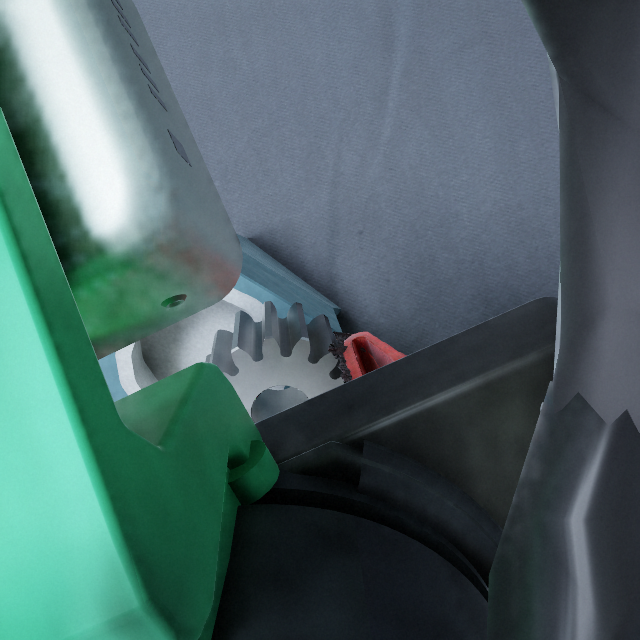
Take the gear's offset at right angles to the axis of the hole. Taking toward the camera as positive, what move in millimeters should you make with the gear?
-9 mm
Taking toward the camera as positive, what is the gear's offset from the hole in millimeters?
9 mm
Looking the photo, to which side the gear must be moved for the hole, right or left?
Left
